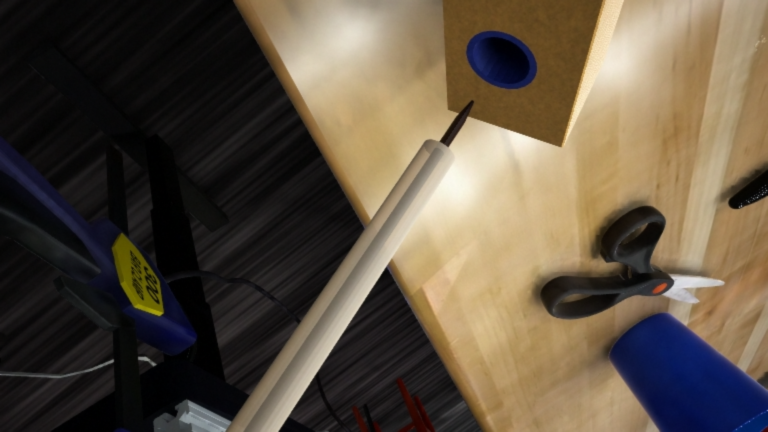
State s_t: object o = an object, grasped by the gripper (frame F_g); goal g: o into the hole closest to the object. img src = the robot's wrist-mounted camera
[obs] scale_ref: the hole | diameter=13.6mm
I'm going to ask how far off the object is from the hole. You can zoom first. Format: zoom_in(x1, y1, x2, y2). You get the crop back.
zoom_in(360, 20, 560, 220)
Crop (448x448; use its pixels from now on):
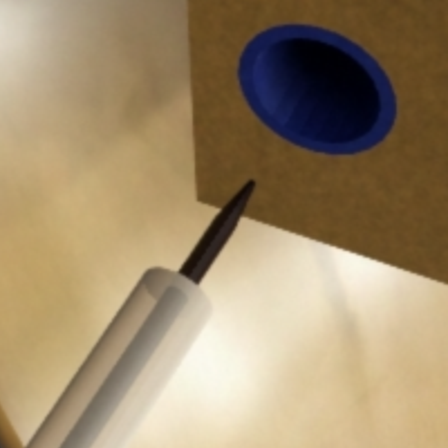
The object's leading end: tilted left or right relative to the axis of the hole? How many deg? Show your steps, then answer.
Leading end at (252, 182)
30 mm back along its center line: (105, 400)
If it were straight, that would be at (122, 405)
The difference has a component of 17.2 px left
At about 10.24 px/mm, that's 17.2 / 10.24 = 1.7 mm
Its back end leans asin(1.7 / 30) = 3° that way, so its leading end points right
=> Right, 3°
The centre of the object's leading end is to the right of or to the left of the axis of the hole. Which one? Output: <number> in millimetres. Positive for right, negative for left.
-1.0
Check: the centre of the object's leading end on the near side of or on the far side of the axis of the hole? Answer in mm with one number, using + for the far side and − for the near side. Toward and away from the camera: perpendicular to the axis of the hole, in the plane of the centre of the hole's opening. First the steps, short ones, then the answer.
Leading end at (252, 182), hole at (315, 92)
Gap along the axis ≈ 6.0 mm
Pushed straight in, it lands at (275, 142)
Its miss has a component of 62.2 px to the far side
Scale that way ≈ 6.51 px/mm
Offset = 62.2 / 6.51 = 9.6 mm
=> 9.6
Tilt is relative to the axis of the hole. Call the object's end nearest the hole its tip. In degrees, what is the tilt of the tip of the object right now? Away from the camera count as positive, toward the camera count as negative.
-2°
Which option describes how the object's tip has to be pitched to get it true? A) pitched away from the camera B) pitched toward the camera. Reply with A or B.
A
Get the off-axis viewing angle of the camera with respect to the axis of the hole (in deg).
49°
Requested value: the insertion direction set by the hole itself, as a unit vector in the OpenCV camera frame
[0.48, -0.80, 0.35]
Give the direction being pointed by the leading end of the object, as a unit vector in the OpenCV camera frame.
[0.53, -0.78, 0.31]
